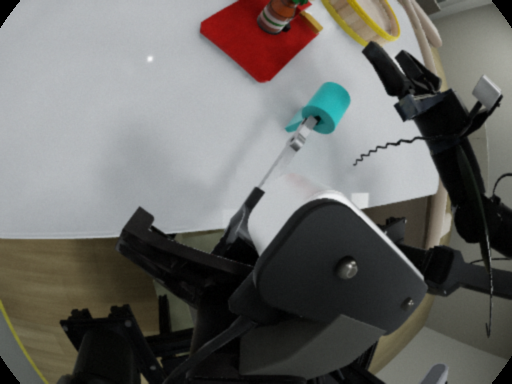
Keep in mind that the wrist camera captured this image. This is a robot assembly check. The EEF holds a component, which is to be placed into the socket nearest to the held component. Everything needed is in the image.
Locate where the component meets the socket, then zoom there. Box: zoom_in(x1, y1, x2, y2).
zoom_in(250, 90, 350, 190)
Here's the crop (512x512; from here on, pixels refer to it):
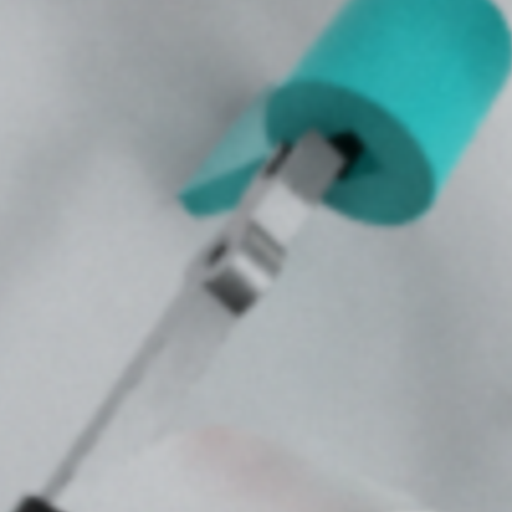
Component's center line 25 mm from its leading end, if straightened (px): (254, 231)

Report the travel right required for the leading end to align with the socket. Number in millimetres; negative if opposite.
6.4
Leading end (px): (313, 149)

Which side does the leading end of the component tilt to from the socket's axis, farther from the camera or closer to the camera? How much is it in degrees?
6° closer

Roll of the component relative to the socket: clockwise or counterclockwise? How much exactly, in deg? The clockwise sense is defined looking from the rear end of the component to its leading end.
Can't tell exactly from this view: somewhere between 11° clockwise and 22° counterclockwise. A closer look or another angle would help.
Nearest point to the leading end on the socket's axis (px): (342, 163)
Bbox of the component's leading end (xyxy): [280, 127, 347, 171]
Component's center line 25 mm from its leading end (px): (253, 238)
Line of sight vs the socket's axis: 53°
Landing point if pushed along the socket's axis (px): (318, 143)
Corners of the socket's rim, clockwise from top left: (309, 144), (352, 129), (385, 169), (341, 182)
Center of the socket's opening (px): (346, 156)

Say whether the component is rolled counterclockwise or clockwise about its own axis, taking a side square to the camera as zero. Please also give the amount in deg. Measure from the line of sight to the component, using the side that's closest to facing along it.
Hard to tell from this view: somewhere between 29° clockwise and 4° counterclockwise. I'd look again from closer, or from another side.
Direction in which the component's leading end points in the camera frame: [0.57, -0.82, 0.10]
